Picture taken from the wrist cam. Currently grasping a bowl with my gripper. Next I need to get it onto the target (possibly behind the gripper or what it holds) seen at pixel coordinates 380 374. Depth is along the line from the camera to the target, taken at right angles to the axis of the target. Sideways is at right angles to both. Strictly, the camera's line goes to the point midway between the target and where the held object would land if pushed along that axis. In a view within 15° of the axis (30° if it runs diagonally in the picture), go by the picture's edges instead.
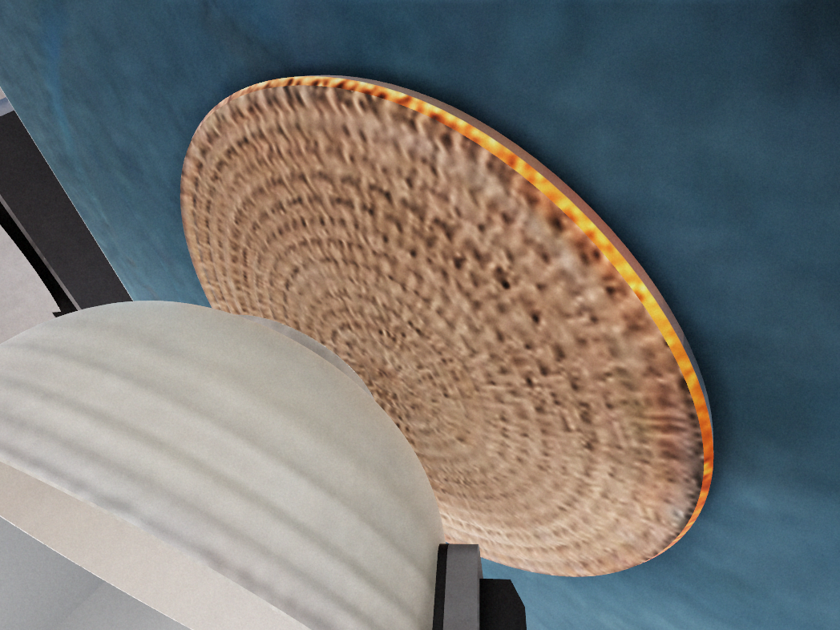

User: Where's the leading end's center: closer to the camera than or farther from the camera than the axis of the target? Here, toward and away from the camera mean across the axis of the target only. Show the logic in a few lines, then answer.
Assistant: Leading end at (289, 385), target at (380, 374)
Gap along the axis ≈ 21.1 mm
Pushed straight on, it lands at (341, 337)
Its miss has a component of 2.6 px farther from the camera
Scale that way ≈ 1.82 px/mm
Offset = 2.6 / 1.82 = 1.4 mm
So: farther

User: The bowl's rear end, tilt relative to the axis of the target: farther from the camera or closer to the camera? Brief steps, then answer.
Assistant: If it were straight, the bowl would be seen about 67° from end-on
It's seen about 62° from end-on
Its rear end leans 67 - 62 = 5° closer to the camera, so its leading end points farther from the camera
So: closer

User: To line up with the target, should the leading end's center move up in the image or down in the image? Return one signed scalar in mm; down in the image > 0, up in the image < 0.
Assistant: 14.7

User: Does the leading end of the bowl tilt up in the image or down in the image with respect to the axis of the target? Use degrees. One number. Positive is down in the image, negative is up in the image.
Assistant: -14

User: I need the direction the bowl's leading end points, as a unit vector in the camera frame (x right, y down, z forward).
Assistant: [0.42, -0.75, 0.51]

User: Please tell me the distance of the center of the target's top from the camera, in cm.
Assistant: 15.4 cm

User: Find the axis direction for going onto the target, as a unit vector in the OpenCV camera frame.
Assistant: [0.63, -0.63, 0.46]

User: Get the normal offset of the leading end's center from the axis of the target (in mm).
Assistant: 14.8 mm
